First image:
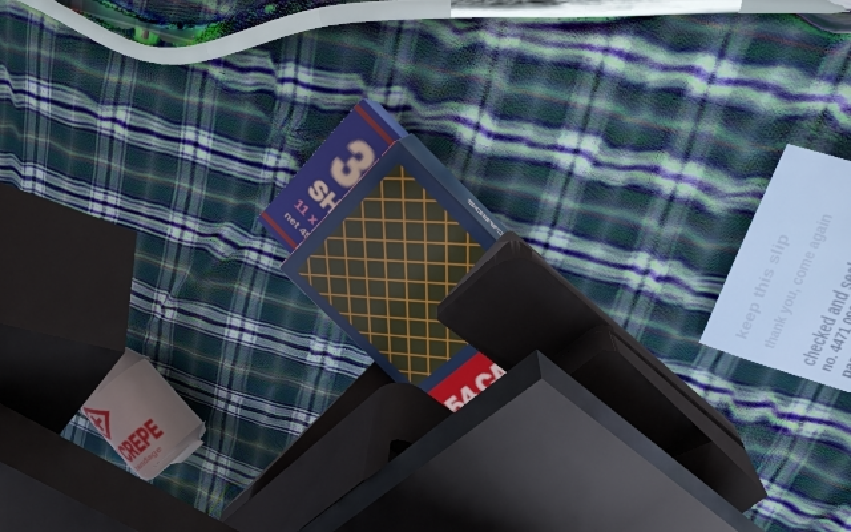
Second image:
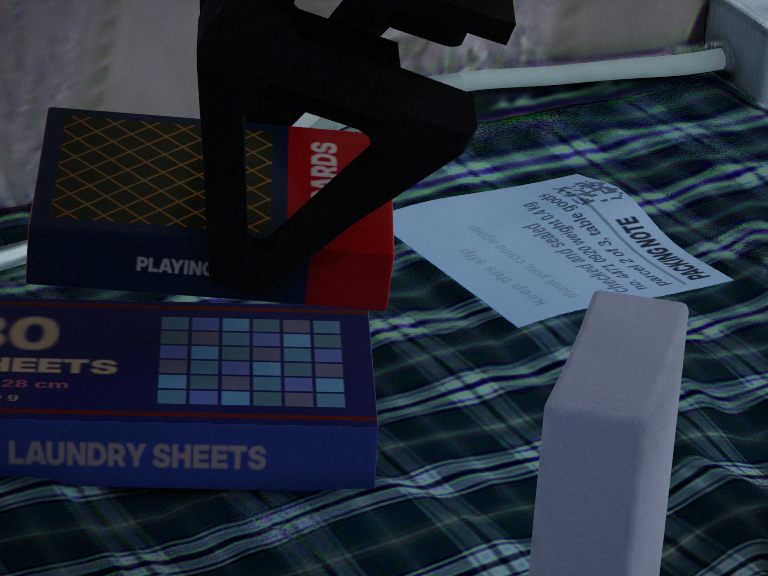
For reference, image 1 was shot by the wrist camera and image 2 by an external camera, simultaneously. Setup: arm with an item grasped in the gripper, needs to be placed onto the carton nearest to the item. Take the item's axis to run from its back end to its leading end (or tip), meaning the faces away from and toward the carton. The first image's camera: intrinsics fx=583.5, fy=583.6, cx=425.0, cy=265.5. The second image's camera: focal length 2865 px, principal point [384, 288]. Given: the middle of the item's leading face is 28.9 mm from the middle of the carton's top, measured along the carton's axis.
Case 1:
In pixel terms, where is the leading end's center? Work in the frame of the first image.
[448, 290]

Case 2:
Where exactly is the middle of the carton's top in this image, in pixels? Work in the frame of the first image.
[410, 266]

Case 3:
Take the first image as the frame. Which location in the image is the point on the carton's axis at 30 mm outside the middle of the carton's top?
[391, 285]

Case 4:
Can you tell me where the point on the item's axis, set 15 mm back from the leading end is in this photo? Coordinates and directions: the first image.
[438, 307]

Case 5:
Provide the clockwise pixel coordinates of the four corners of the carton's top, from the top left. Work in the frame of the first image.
[362, 95], [578, 317], [453, 422], [253, 219]

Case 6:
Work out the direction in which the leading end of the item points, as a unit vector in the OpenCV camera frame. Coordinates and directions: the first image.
[0.24, -0.33, 0.91]

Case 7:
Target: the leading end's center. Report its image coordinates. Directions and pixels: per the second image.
[210, 236]

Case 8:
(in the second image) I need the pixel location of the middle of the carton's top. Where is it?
[149, 358]

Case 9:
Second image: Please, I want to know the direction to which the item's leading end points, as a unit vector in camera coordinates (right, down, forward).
[-0.10, 0.83, 0.54]

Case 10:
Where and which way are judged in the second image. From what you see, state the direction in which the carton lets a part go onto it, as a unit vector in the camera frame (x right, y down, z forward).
[-0.05, 0.89, 0.45]

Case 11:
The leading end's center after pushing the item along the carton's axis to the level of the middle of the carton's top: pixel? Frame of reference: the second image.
[207, 336]

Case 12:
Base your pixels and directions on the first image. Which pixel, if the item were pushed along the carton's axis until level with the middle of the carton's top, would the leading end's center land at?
[460, 271]

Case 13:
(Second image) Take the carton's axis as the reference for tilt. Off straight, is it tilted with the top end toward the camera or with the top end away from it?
Top toward

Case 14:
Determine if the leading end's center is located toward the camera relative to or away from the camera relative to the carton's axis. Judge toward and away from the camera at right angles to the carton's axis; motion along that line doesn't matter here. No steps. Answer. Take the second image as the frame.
away

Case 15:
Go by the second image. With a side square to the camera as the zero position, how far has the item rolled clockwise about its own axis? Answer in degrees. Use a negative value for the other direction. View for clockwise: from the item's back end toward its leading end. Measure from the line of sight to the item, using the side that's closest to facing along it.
-1
